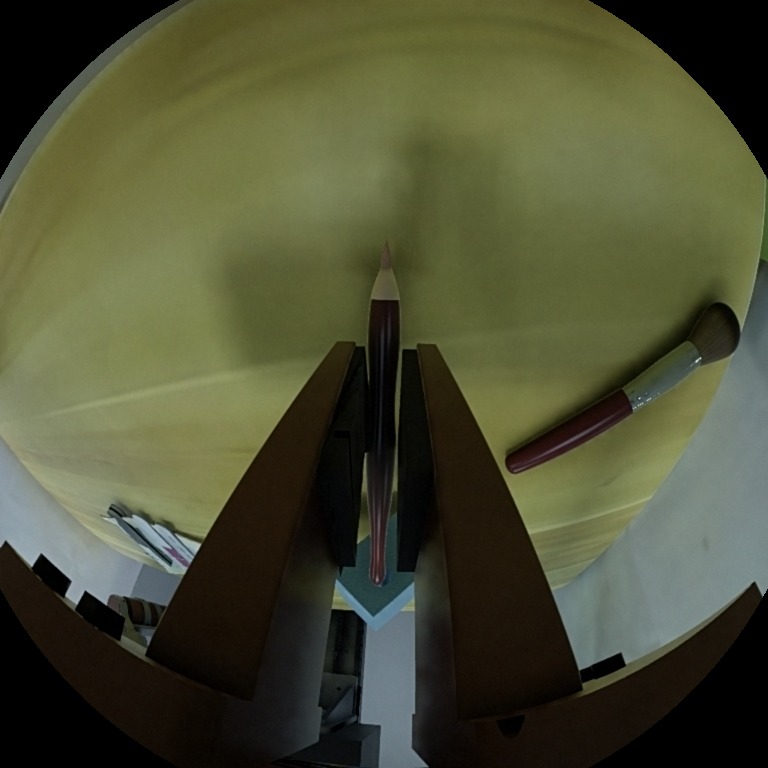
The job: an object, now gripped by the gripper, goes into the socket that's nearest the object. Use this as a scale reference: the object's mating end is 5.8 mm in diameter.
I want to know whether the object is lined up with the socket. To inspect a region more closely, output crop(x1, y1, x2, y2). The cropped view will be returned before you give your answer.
crop(310, 490, 450, 630)
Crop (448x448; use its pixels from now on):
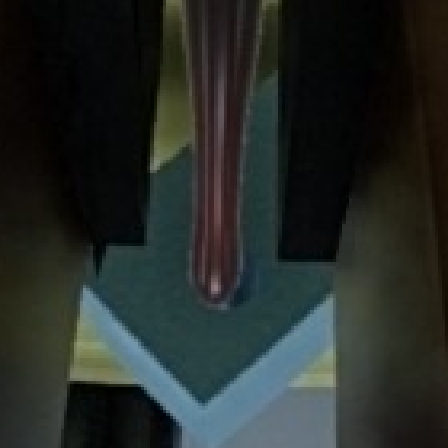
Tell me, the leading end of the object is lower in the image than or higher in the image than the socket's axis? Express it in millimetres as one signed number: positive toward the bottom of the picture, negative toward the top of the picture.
9
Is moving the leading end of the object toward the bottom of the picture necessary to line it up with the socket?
no
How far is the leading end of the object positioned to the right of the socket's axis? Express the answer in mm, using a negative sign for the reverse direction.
-1
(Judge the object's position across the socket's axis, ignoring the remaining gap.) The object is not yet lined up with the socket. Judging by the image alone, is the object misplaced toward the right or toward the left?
Toward the left
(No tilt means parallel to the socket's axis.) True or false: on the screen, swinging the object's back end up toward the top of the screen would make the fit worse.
True
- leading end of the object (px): [214, 306]
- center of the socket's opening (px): [223, 276]
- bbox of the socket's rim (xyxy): [188, 245, 258, 308]
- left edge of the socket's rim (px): [187, 276]
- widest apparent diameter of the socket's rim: 71 px
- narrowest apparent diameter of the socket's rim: 63 px
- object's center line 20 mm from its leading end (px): [217, 203]
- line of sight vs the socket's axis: 16 degrees
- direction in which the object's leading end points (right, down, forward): [-0.03, 0.95, 0.31]
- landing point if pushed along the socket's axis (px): [216, 337]
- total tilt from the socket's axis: 19 degrees
